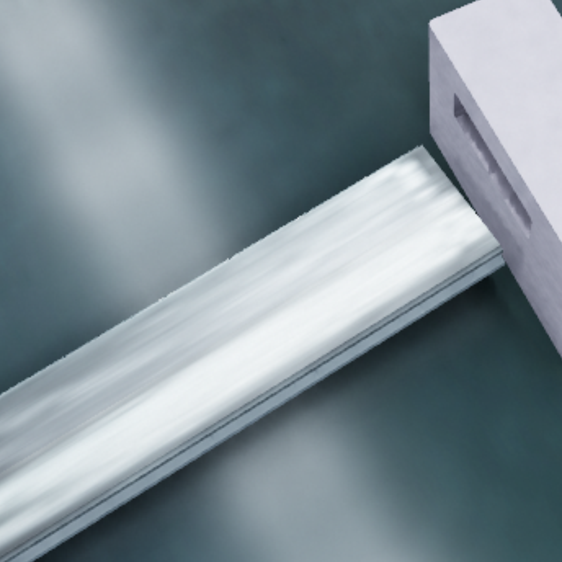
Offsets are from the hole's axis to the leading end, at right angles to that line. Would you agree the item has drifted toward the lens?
No
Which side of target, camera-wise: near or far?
Far.
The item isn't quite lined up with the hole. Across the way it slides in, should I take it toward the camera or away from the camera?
toward
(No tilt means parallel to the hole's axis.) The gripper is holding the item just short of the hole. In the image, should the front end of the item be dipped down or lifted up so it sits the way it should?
down
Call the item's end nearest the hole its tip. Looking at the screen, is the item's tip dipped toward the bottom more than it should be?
No
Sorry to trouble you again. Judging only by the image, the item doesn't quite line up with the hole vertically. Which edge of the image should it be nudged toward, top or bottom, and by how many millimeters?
Top, 4.0 mm
